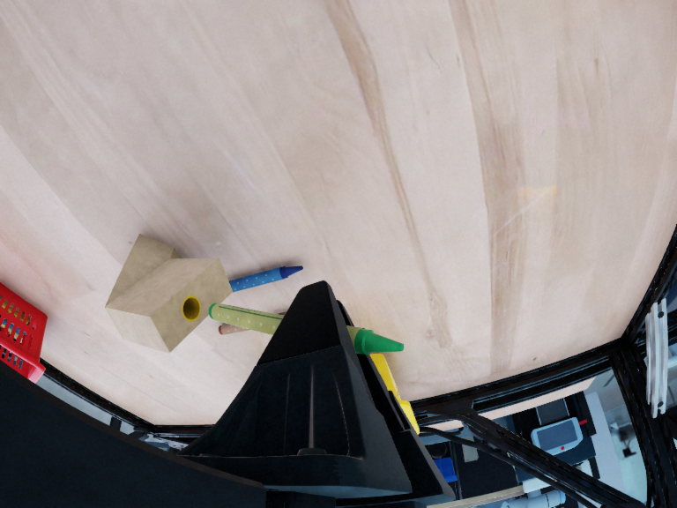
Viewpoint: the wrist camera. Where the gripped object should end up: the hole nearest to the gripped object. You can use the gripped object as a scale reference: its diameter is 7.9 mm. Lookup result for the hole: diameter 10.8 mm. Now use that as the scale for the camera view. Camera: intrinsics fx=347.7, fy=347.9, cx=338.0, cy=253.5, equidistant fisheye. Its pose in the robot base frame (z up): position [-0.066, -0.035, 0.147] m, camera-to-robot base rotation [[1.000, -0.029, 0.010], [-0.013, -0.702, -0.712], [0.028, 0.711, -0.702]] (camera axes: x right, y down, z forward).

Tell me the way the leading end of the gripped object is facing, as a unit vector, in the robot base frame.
[-0.79, -0.41, -0.45]

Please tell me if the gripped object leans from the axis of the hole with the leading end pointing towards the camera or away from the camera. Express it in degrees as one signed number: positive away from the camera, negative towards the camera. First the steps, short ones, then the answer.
If it were straight, the gripped object would be seen about 45° from end-on
It's seen about 34° from end-on
Its back end leans 45 - 34 = 11° towards the camera, so its leading end points away from the camera
Answer: 11

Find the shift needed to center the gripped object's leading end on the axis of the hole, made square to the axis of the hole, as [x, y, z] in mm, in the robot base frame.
[0.0, -0.1, 0.1]

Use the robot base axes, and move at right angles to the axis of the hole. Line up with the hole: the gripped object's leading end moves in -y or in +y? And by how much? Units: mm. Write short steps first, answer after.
Move down in the image ≈ 0.1 mm, along [-0.10, -0.55, 0.83]
Move away from the camera ≈ 0.0 mm, along [0.42, -0.78, -0.46]
y: 0.1 × -0.55 + 0.0 × -0.78 = -0.1 mm
Answer: -y, 0.1 mm

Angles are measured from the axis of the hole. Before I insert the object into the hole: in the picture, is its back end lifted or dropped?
Dropped
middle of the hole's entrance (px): x=191, y=308
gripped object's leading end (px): x=215, y=311
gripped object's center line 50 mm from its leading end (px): x=294, y=328
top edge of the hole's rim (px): x=192, y=297
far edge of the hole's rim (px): x=199, y=309
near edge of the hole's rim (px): x=183, y=307
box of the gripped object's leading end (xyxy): [208, 302, 221, 319]
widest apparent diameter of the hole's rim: 22 px
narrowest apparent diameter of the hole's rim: 17 px
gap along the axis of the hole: 16.5 mm
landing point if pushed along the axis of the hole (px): x=191, y=308
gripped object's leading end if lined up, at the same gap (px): x=215, y=311
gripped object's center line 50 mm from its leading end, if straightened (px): x=310, y=320
